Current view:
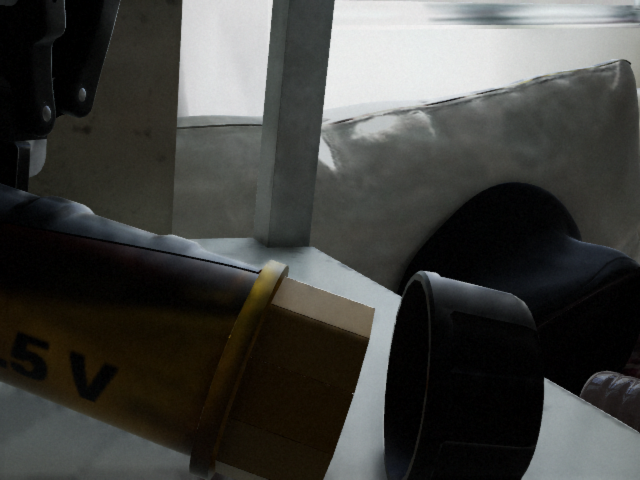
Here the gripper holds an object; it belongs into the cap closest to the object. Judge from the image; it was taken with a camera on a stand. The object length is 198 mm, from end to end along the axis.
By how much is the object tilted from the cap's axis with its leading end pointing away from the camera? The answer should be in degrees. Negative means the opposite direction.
-1

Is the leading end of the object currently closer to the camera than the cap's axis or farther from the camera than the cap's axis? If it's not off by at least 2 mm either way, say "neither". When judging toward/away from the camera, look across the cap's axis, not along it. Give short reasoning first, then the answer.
Leading end at [341, 400], cap at [403, 377]
Gap along the axis ≈ 14.7 mm
Pushed straight in, it lands at [405, 409]
Its miss has a component of 4.8 px closer to the camera
Scale that way ≈ 0.86 px/mm
Offset = 4.8 / 0.86 = 5.6 mm
Answer: Closer

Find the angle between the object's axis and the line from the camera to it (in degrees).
85

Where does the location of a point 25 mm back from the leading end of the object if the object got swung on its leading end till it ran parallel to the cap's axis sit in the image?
[233, 385]

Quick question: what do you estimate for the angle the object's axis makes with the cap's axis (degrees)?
11

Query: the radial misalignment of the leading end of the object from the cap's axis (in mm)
9.2
